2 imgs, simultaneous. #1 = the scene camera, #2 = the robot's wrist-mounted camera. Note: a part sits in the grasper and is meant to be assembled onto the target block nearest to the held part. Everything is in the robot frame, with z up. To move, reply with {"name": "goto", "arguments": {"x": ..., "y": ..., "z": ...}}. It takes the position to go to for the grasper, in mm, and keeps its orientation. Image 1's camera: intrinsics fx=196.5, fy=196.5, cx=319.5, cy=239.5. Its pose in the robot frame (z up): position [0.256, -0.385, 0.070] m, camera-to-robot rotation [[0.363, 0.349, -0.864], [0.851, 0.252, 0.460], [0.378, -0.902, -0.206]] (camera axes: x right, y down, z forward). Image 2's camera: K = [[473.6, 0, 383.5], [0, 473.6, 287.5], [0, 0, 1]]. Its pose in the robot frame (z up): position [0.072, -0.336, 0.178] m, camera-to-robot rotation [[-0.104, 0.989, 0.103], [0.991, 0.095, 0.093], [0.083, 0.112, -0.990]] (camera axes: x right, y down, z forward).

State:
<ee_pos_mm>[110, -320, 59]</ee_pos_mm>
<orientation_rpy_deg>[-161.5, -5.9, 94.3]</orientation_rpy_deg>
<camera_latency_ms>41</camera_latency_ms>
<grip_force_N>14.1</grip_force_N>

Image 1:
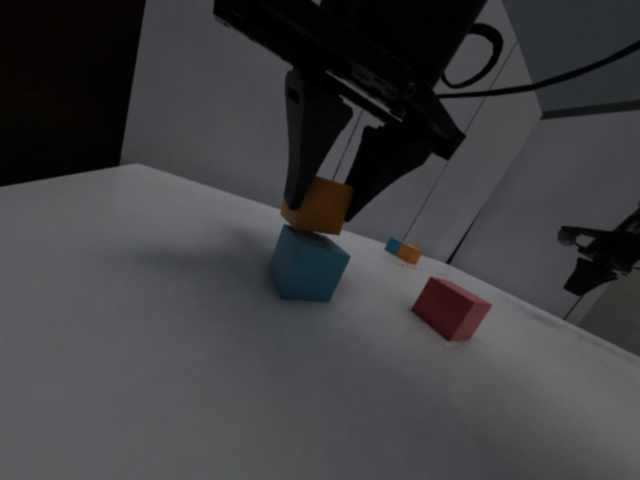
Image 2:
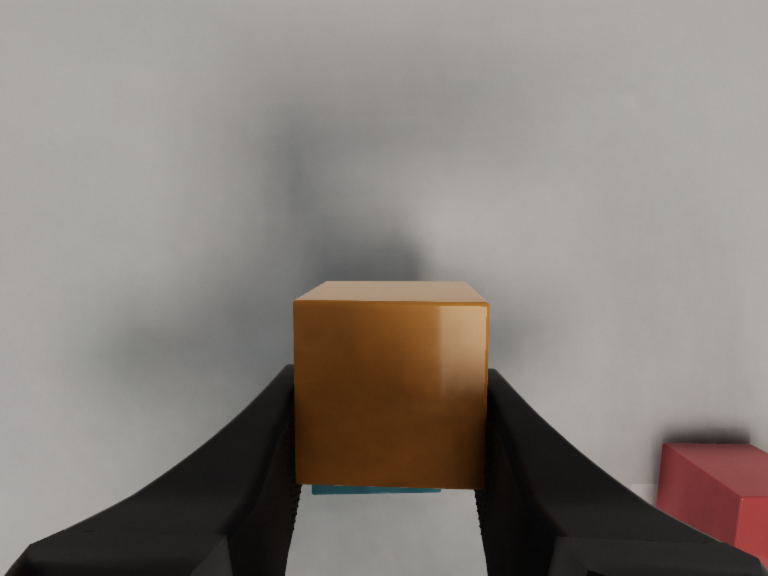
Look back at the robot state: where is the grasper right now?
[110, -320, 59]
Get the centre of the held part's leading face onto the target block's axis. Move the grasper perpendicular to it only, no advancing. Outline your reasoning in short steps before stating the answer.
Now at [110, -320, 59]
Move by [27, -2, 0]
x: 110 + 27 = 137
y: -320 - 2 = -322
z: 59 + 0 = 59
Final answer: {"name": "goto", "arguments": {"x": 137, "y": -322, "z": 59}}
